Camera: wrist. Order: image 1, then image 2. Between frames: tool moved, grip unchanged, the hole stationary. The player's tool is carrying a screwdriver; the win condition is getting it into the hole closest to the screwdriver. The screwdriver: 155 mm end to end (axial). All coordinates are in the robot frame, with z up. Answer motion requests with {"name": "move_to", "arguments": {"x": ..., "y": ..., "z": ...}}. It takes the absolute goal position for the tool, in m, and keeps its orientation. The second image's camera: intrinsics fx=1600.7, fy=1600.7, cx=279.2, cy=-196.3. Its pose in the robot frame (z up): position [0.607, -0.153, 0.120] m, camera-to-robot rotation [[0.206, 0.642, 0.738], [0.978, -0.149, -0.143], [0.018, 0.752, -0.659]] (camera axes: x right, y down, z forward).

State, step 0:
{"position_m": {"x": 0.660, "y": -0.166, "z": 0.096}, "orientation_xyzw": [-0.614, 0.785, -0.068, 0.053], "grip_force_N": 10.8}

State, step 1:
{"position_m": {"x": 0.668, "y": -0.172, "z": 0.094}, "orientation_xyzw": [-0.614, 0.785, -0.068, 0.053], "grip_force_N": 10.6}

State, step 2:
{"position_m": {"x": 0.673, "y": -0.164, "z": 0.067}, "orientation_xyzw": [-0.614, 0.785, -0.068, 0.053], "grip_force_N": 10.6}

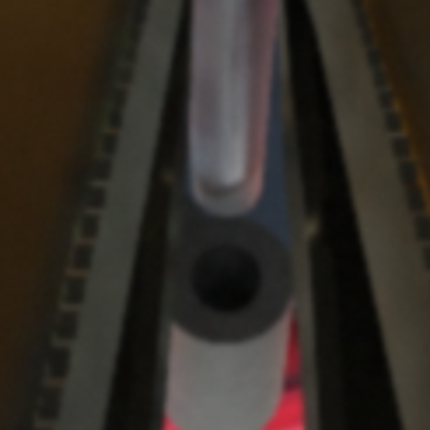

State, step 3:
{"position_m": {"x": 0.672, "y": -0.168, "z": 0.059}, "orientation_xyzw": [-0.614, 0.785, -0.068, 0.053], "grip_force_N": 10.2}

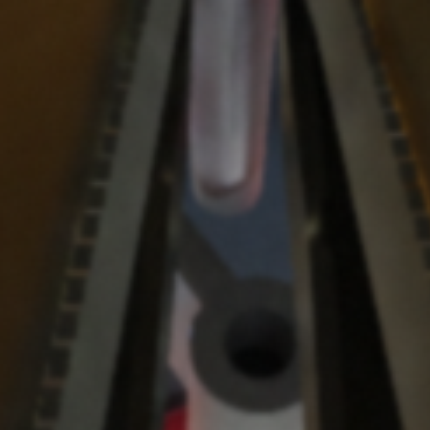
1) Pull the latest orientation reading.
[-0.614, 0.785, -0.068, 0.053]
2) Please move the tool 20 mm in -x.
{"name": "move_to", "arguments": {"x": 0.652, "y": -0.168, "z": 0.059}}
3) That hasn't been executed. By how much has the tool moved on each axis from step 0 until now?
{"x": 0.012, "y": -0.002, "z": -0.037}
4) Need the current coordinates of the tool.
{"x": 0.672, "y": -0.168, "z": 0.059}
